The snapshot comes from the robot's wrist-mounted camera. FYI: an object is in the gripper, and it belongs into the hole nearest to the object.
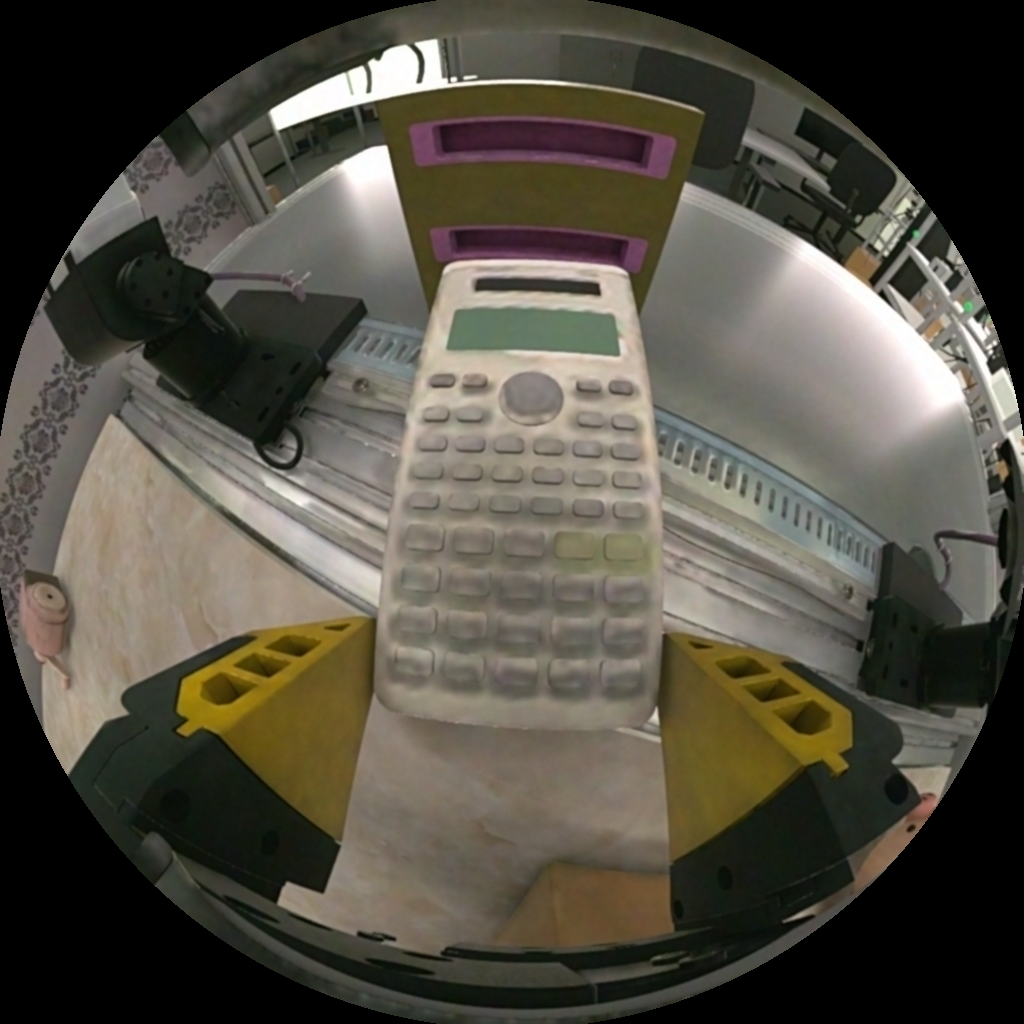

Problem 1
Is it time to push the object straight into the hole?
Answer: Yes. It's lined up and straight, so slide it straight in.
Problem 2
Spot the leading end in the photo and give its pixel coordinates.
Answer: (536, 269)
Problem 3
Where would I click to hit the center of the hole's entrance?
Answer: (538, 244)
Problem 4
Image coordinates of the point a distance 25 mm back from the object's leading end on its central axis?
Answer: (535, 302)
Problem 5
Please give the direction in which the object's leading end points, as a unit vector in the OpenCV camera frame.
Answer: [0.06, -0.96, 0.28]
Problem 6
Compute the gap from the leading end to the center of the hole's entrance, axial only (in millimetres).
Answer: 20.5
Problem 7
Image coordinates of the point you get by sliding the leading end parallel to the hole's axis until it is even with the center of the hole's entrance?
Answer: (537, 247)
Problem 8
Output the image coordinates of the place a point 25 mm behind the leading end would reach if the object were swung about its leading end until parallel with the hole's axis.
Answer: (534, 302)
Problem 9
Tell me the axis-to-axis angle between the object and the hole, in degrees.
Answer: 0.9
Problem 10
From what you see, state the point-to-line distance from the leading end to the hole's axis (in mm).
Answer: 1.6
